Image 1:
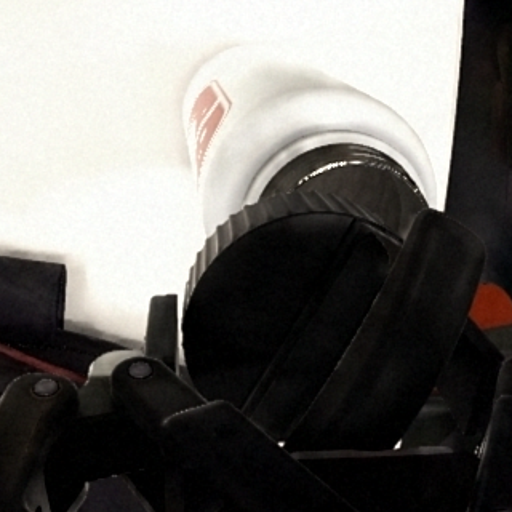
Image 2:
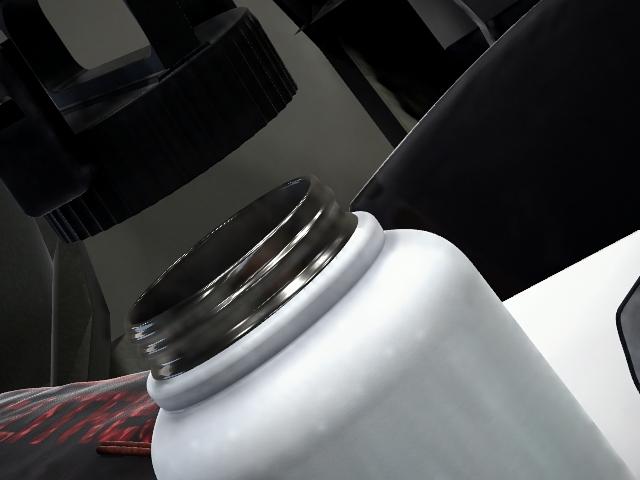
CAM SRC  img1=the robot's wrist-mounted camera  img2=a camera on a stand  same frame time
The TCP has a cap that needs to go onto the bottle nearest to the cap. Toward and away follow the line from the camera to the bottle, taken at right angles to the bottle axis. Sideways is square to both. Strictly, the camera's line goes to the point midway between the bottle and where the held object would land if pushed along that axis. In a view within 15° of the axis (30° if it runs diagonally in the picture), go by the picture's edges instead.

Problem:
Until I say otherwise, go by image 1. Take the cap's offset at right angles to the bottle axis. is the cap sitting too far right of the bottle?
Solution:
no
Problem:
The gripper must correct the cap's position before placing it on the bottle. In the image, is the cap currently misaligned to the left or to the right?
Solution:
To the left
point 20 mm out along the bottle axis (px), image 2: [165, 183]
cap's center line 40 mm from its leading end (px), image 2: [87, 25]
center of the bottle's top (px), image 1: [351, 246]
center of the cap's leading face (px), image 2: [179, 164]
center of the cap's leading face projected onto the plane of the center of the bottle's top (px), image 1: [288, 274]
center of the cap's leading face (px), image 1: [300, 302]
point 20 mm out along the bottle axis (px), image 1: [370, 274]
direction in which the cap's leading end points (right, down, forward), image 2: [0.54, 0.82, 0.20]
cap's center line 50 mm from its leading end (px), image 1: [336, 397]
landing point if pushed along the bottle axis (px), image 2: [227, 224]
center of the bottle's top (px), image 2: [218, 249]
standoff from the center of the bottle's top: 18.7 mm
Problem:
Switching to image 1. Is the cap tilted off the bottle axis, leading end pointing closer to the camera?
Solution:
no
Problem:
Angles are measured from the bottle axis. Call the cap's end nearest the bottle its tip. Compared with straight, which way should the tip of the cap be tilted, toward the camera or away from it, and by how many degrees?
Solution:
Toward the camera, 5°
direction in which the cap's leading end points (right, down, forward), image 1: [-0.02, -0.48, 0.88]
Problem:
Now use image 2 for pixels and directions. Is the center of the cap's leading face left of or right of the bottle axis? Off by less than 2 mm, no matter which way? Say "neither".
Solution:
right
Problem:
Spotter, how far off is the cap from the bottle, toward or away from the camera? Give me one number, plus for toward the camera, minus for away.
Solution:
-21.6 mm
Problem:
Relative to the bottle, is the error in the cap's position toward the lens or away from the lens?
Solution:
Away from the lens
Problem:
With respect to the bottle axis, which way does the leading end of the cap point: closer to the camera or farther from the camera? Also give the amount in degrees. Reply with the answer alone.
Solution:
farther, 1°
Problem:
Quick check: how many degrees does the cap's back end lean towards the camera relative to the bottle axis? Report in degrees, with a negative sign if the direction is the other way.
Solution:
1
